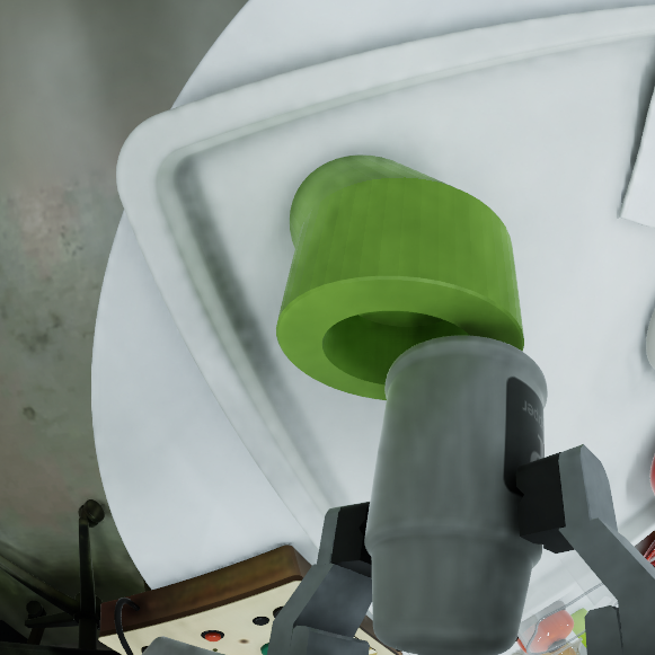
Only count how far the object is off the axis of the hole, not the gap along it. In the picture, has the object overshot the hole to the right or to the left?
It has overshot to the right.

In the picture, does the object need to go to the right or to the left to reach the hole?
It needs to go to the left.

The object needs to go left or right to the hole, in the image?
Left

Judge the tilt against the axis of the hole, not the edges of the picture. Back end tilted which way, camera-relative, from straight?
Toward the camera.

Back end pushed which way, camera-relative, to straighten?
Away from the camera.

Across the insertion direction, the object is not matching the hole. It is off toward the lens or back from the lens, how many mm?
Toward the lens, 1.4 mm.

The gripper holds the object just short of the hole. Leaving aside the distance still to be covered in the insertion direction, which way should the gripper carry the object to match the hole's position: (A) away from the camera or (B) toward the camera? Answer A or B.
A

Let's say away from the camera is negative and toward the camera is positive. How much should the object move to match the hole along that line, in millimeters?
-1.4 mm

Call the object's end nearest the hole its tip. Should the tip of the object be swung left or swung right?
It should be swung left.

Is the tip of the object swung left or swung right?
It's swung right.

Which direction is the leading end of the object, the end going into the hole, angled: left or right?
right
